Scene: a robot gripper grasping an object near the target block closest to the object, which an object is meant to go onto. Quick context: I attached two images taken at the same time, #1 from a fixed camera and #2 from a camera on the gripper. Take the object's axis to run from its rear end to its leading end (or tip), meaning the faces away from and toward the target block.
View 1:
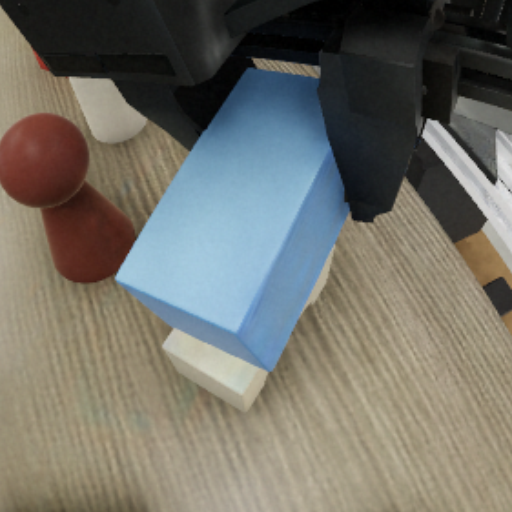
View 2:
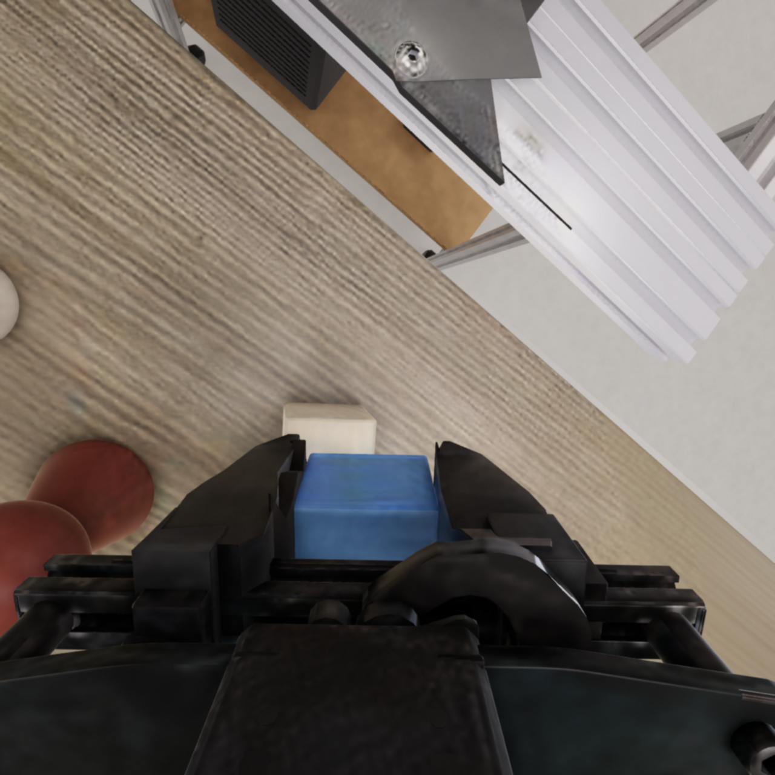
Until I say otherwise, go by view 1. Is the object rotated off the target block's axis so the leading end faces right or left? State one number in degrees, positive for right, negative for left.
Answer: 14
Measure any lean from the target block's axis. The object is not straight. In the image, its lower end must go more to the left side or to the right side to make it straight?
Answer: left
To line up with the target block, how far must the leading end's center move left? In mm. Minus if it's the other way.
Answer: 6.1
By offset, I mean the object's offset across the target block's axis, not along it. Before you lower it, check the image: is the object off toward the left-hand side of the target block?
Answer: No
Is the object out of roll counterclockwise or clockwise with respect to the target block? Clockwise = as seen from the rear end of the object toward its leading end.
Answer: Counterclockwise
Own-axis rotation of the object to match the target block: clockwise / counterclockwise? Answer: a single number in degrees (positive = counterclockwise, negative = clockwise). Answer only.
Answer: -3
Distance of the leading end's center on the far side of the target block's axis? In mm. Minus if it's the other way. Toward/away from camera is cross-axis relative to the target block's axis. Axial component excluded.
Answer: -3.5
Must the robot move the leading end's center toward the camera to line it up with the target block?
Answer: No
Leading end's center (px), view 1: (273, 242)
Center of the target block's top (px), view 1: (252, 291)
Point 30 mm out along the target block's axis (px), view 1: (249, 242)
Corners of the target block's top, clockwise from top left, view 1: (260, 204), (337, 242), (242, 396), (159, 346)
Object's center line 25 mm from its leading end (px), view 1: (245, 183)
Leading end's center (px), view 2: (366, 557)
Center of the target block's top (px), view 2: (326, 508)
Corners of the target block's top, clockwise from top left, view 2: (283, 416), (377, 418), (366, 593), (275, 597)
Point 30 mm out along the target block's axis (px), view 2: (337, 549)
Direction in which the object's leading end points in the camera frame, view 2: [-0.01, -0.26, 0.97]
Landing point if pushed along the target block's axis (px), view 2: (348, 507)
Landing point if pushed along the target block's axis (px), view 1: (272, 301)
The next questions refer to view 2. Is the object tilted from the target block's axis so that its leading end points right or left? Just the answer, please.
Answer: Right
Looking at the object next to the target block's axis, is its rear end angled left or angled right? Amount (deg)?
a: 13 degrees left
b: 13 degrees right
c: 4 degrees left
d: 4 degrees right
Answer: a
